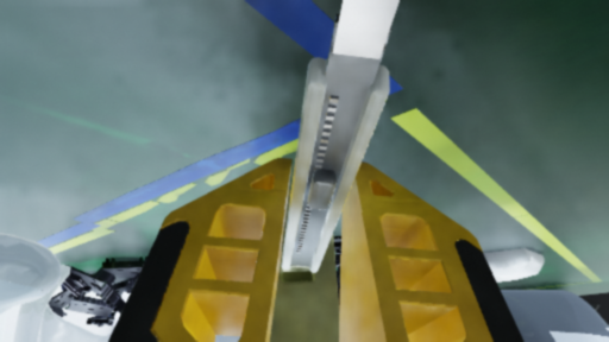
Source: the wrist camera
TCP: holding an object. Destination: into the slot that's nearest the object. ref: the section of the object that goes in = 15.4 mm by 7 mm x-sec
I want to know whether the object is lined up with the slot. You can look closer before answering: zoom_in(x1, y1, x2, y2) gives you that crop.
zoom_in(230, 200, 350, 320)
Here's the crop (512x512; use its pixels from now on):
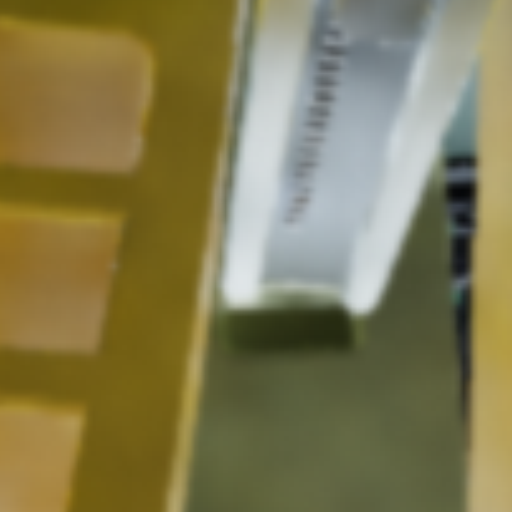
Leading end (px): x=300, y=274
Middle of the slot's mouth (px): x=291, y=317
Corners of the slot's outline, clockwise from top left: x=217, y=284, x=362, y=279, x=366, y=350, x=219, y=355
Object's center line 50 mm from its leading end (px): x=353, y=71
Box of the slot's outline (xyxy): [217, 279, 366, 355]
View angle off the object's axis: 18°
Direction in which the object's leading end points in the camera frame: [-0.09, 0.49, 0.87]
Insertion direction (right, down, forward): [-0.06, 0.40, 0.91]
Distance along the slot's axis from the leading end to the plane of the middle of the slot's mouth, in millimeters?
Hard to tell from nearly end-on: roughly 11 to 33 mm. A look from the side would settle it.
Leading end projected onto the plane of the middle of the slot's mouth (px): x=289, y=317
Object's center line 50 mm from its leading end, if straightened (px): x=336, y=135
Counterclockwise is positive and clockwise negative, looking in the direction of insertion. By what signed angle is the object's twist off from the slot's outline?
-8°
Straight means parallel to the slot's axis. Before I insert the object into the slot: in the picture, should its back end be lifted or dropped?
Dropped
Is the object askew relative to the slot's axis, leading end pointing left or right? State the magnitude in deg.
Left, 1°
